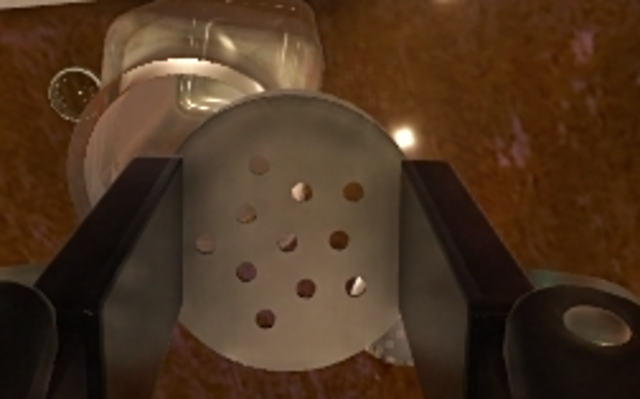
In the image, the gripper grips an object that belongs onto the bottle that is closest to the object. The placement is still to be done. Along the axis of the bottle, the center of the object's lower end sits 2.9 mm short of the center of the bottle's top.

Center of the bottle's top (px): (185, 174)
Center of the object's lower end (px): (289, 217)
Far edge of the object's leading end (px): (259, 339)
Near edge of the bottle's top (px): (211, 60)
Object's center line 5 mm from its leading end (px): (289, 227)
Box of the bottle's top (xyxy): [66, 57, 304, 283]
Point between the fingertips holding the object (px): (289, 218)
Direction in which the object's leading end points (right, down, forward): [-0.02, -0.05, 1.00]
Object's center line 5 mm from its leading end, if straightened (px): (289, 231)
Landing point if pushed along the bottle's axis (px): (290, 209)
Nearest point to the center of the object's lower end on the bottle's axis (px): (182, 181)

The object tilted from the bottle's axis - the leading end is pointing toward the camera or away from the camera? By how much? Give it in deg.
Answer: 6 degrees away

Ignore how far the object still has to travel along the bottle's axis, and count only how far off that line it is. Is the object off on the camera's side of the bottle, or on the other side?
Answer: the other side

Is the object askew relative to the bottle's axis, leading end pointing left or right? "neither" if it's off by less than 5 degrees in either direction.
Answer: neither
